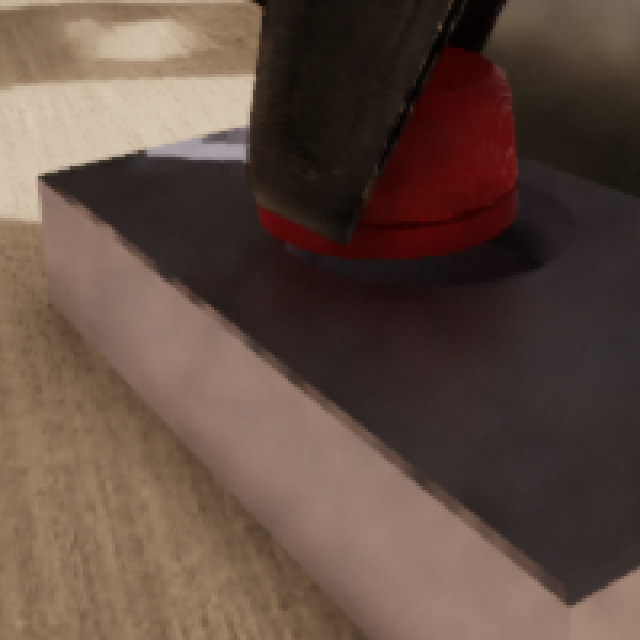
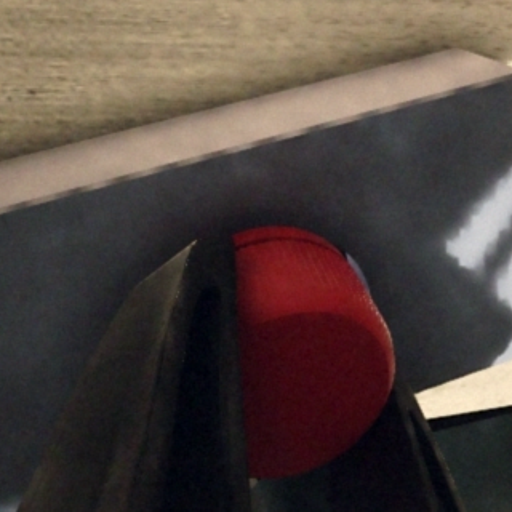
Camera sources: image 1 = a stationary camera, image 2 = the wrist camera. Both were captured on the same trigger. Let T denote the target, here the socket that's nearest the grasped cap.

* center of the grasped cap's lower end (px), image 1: [385, 205]
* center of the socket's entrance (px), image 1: [423, 219]
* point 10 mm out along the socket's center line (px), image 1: [420, 142]
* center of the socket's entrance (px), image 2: [268, 329]
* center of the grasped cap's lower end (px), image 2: [263, 314]
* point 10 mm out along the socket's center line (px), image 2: [283, 373]
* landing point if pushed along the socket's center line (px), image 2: [258, 300]
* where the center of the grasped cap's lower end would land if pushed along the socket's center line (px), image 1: [386, 233]
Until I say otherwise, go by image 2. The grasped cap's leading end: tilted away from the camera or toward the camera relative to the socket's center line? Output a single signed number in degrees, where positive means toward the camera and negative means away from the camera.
0
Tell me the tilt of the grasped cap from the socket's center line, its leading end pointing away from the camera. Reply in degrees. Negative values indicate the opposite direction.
0
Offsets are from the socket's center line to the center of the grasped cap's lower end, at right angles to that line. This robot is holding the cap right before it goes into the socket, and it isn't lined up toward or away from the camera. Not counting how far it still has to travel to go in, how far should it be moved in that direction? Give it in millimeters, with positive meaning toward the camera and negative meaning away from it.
-6 mm
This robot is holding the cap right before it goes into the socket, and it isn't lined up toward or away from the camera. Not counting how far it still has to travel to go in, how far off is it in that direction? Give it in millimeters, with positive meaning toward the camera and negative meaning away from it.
+6 mm
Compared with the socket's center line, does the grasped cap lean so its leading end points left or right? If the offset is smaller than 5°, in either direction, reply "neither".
neither
